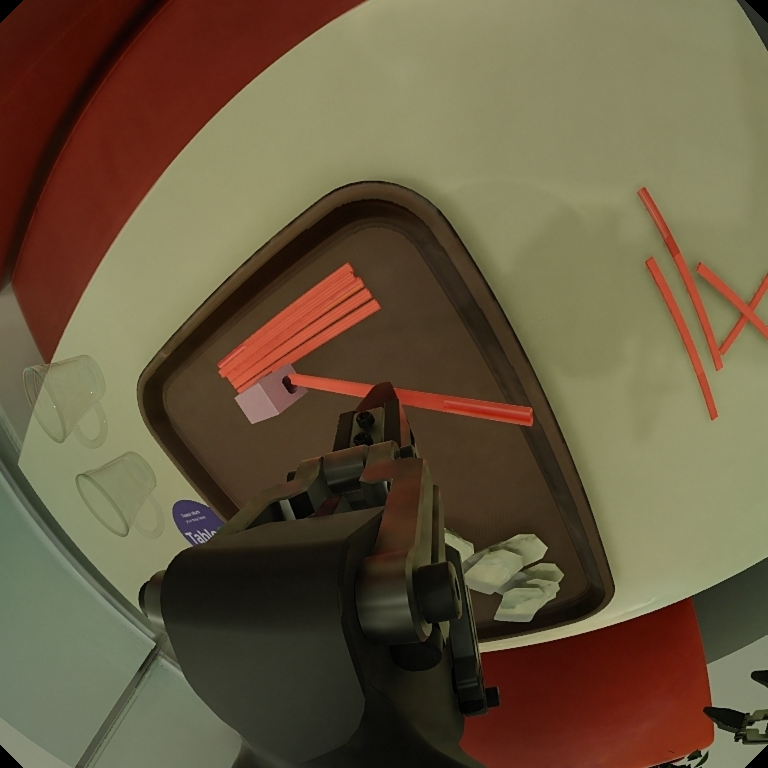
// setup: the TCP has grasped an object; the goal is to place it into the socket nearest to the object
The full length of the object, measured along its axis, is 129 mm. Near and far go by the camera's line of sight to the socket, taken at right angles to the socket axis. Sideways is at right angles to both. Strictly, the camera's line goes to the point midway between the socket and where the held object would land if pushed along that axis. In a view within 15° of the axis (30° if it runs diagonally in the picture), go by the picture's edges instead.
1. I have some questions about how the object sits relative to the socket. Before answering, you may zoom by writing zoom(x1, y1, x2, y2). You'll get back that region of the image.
zoom(250, 330, 350, 430)
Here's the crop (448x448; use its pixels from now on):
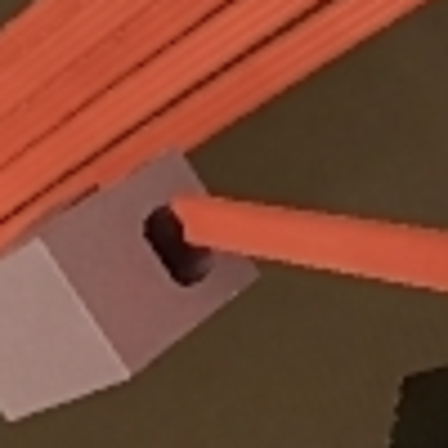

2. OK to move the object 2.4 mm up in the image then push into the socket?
Not yet. That move goes the wrong way. Swing the object's tail end 19.4° up in the image, pivoting on its leading end. Shift the object 2.4 mm down in the image. Then push it straight in.

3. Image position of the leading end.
x=187, y=218

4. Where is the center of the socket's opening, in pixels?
x=179, y=244

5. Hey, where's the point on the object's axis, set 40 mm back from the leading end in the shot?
x=404, y=254

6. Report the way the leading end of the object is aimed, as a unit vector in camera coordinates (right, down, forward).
[-0.74, -0.10, 0.66]

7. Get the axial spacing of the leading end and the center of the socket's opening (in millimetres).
5.5 mm

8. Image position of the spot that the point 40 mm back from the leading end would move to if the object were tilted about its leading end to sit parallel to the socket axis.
x=363, y=129

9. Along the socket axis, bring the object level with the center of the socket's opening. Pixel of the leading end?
x=167, y=228
